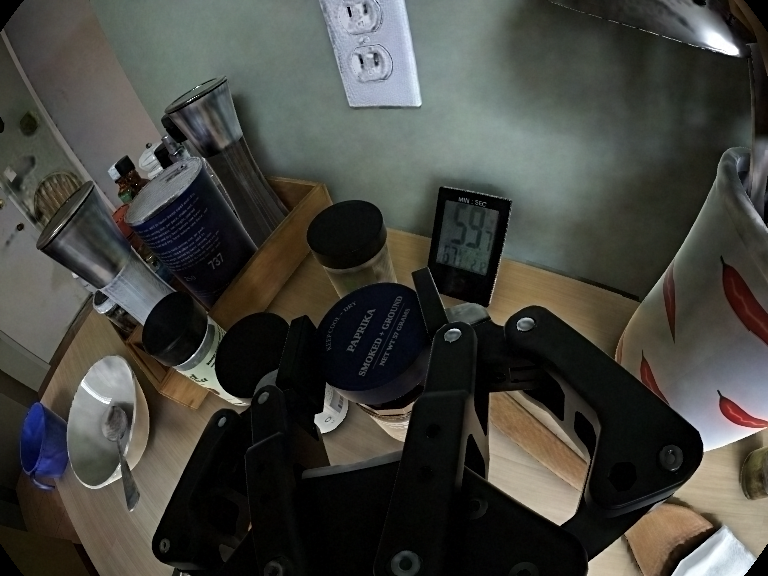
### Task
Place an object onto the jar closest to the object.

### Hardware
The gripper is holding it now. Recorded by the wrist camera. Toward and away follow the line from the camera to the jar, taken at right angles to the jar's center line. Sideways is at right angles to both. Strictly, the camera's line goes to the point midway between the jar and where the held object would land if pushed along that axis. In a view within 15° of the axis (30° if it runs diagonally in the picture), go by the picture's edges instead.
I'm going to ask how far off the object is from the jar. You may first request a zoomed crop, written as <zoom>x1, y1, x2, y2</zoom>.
<zoom>280, 210, 500, 430</zoom>
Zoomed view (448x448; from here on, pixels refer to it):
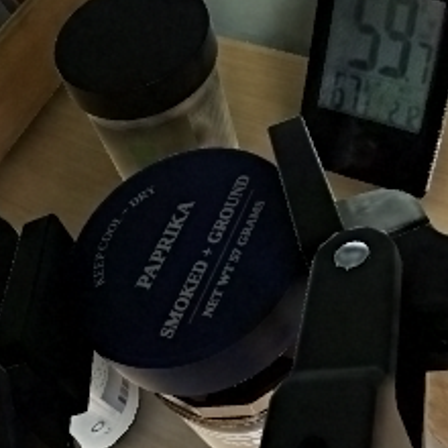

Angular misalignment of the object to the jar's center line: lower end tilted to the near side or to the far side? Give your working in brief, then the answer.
Lower end at (202, 281)
10 mm back along its center line: (182, 255)
If it were straight, that would be at (192, 259)
The difference has a component of 8.4 px to the far side
At about 4.54 px/mm, that's 8.4 / 4.54 = 1.9 mm
Its top leans asin(1.9 / 10) = 11° that way, so its lower end points to the near side
Answer: Near side

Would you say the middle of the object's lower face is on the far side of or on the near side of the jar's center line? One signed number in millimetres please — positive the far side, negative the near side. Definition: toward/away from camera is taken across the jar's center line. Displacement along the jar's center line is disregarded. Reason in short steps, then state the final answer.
Lower end at (202, 281), jar at (220, 312)
Gap along the axis ≈ 13.5 mm
Pushed straight on, it lands at (214, 306)
Its miss has a component of 7.8 px to the far side
Scale that way ≈ 4.1 px/mm
Offset = 7.8 / 4.1 = 1.9 mm
Answer: 1.9

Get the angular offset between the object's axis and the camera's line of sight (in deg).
39

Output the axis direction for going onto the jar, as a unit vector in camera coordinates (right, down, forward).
[0.19, 0.57, 0.80]

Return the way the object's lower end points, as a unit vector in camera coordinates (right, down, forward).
[0.37, 0.64, 0.68]
